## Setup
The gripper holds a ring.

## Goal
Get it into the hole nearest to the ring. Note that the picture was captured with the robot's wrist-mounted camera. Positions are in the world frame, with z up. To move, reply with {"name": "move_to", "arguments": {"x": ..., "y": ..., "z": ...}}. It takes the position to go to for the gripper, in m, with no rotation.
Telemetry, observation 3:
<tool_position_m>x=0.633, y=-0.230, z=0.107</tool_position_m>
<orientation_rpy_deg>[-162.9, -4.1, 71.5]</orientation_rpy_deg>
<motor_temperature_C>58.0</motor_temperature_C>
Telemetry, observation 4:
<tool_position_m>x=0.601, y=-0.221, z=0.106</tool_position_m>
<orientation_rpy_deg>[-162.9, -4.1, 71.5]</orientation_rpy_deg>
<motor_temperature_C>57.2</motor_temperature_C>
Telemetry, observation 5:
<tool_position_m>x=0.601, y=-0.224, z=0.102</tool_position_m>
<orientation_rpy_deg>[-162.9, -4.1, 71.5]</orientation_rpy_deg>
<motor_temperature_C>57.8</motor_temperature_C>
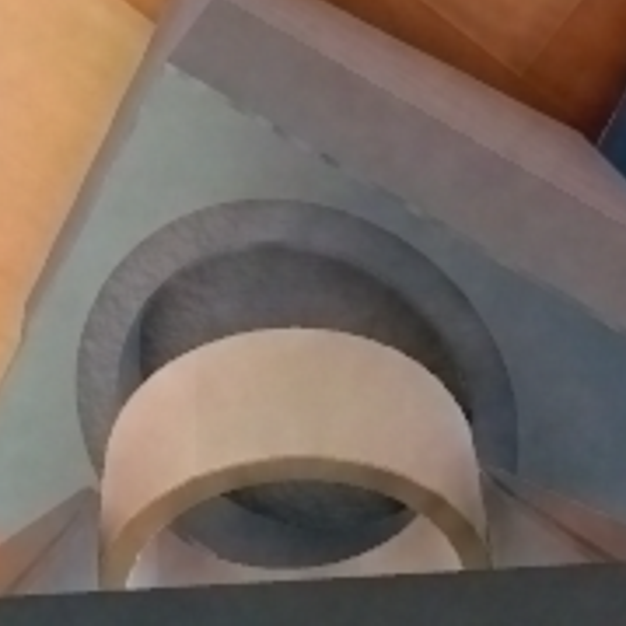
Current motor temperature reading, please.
57.8 C
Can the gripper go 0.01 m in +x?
{"name": "move_to", "arguments": {"x": 0.611, "y": -0.224, "z": 0.102}}
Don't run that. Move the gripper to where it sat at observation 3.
{"name": "move_to", "arguments": {"x": 0.633, "y": -0.230, "z": 0.107}}
